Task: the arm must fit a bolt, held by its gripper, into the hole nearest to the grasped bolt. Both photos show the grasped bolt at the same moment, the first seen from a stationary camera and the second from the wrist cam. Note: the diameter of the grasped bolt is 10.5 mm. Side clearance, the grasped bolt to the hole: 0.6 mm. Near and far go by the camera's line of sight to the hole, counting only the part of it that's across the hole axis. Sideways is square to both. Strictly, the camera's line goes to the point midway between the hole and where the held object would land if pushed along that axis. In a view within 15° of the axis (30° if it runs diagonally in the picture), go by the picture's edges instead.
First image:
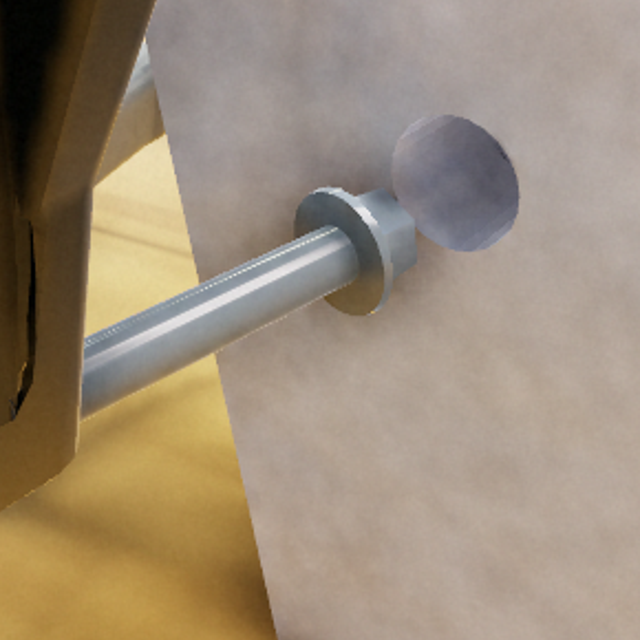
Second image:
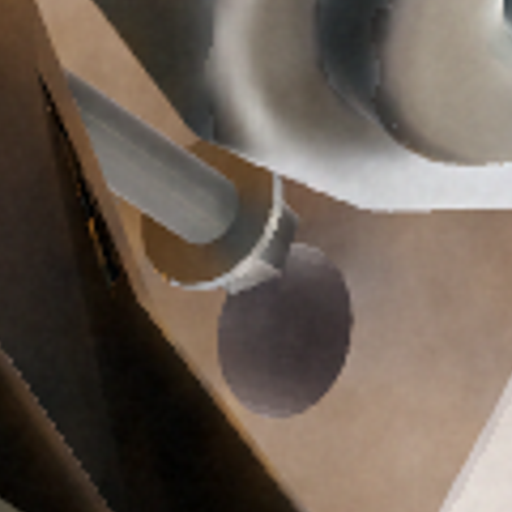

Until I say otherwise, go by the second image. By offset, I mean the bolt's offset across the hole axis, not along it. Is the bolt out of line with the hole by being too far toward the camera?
No

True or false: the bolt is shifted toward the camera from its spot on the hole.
False

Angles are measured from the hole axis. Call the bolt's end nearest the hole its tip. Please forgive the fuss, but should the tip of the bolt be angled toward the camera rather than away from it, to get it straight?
Yes

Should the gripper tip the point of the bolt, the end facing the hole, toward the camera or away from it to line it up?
Toward the camera

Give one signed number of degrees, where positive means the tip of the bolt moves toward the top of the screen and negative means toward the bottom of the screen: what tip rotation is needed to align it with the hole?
12

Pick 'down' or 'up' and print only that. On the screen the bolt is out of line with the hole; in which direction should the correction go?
down

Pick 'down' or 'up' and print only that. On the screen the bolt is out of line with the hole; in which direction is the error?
up

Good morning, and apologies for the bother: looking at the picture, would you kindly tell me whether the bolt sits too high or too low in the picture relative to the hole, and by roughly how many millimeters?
Too high, by 5.1 mm
